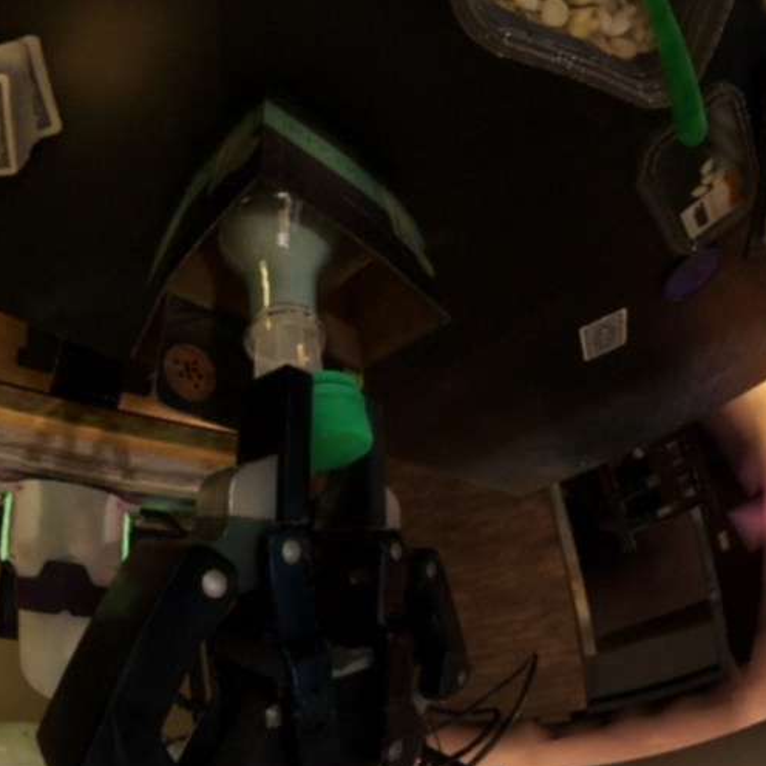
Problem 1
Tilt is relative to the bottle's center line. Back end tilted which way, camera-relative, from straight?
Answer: Toward the camera.
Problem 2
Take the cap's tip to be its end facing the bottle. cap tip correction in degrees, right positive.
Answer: 4
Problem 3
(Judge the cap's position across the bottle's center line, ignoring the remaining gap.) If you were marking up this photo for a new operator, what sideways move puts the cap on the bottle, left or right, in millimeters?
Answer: Left, 8 mm
